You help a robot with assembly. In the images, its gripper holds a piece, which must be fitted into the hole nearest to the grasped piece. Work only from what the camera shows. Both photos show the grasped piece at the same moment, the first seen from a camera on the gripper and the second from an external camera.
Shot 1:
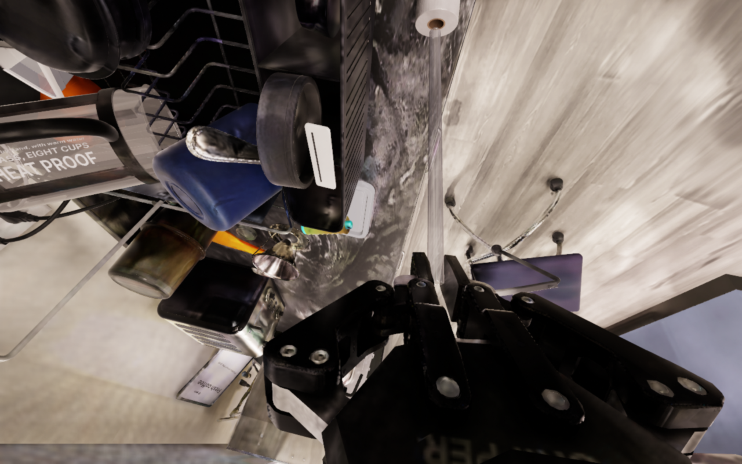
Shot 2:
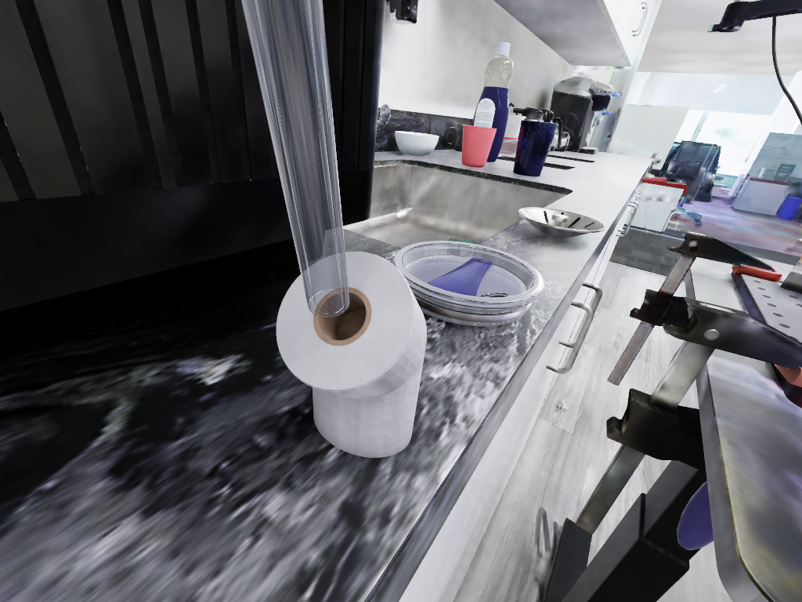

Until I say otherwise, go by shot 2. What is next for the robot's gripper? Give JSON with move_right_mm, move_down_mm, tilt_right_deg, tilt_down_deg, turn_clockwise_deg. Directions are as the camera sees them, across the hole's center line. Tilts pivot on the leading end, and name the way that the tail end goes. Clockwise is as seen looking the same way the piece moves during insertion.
{"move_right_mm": 0.3, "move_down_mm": 0.6, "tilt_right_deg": -14, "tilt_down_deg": 23, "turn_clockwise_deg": 0}
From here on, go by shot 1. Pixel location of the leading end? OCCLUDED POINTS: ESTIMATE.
(434,32)
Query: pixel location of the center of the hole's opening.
(436,24)
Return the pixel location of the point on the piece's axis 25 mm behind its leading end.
(434,52)
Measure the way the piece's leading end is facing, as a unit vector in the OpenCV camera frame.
[0.09, -0.92, 0.39]
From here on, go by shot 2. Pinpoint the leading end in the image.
(329,303)
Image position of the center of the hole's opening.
(341,315)
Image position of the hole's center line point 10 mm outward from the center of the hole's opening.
(324,301)
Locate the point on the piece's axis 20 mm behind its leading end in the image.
(317,227)
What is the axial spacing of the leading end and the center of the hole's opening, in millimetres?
7.2
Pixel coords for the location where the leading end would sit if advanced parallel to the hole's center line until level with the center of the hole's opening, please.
(341,313)
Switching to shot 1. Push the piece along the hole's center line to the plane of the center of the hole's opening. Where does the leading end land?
(435,24)
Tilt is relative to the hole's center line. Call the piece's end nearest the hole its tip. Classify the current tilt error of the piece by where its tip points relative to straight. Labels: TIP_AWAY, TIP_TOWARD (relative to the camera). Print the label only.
TIP_AWAY
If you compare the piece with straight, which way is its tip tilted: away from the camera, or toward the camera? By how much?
Away from the camera, 27 degrees
